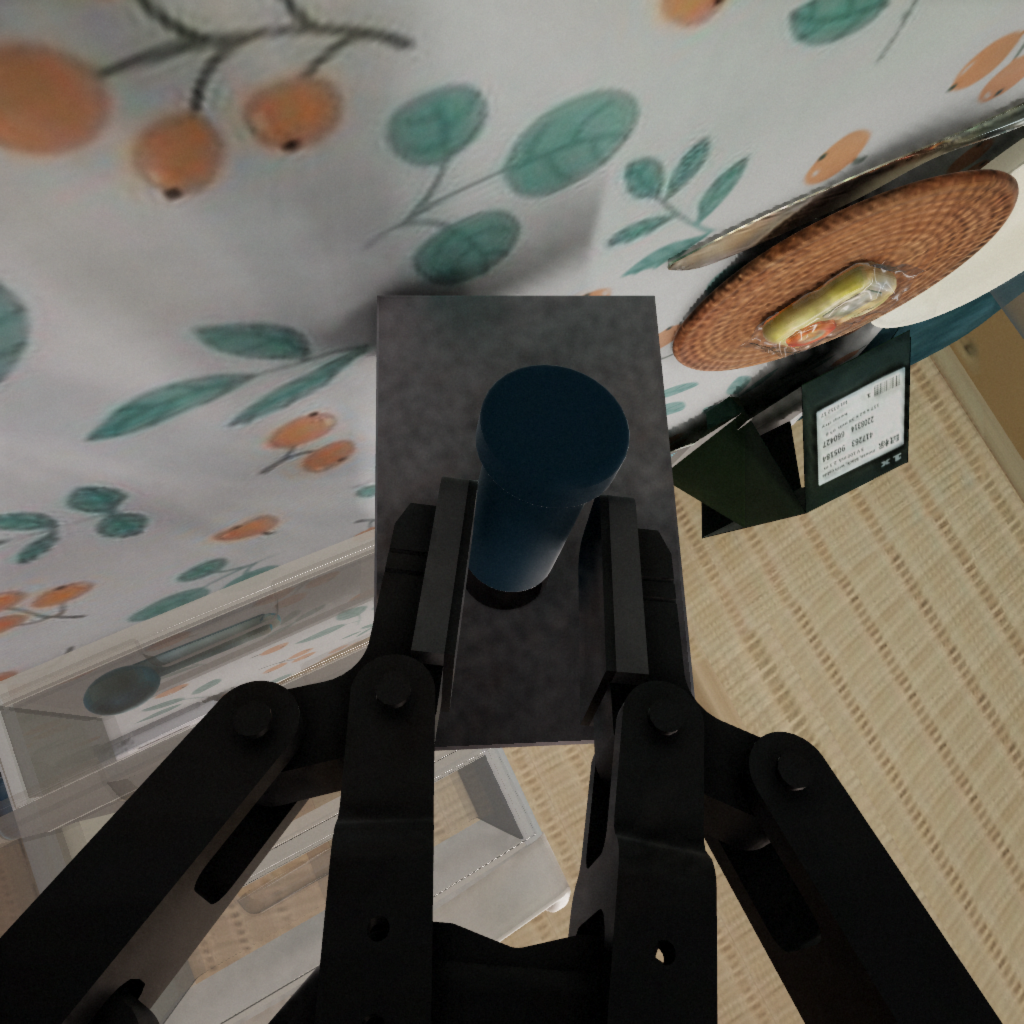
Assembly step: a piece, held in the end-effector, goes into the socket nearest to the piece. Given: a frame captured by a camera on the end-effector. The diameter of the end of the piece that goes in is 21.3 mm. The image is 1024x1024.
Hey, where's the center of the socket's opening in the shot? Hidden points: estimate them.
(504, 563)

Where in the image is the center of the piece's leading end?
(508, 550)

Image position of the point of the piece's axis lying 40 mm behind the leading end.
(547, 447)

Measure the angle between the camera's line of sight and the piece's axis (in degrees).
30.0°

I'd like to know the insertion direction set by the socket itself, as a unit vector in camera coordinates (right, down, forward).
[-0.06, 0.25, 0.97]

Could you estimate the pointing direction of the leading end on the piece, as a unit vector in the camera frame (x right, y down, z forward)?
[-0.18, 0.51, 0.84]

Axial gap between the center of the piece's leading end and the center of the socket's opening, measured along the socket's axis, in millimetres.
Unclear when looking along the axis: about 9 to 28 mm. A side view would help.

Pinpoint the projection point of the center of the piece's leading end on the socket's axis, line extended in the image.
(508, 551)

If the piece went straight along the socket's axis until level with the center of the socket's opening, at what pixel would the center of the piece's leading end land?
(505, 562)

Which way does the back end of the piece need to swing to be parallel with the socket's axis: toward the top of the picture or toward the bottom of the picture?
down

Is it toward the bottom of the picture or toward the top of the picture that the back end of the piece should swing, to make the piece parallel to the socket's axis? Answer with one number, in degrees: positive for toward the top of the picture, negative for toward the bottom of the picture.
-16.5

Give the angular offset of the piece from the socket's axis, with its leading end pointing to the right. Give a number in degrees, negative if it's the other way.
-6.9
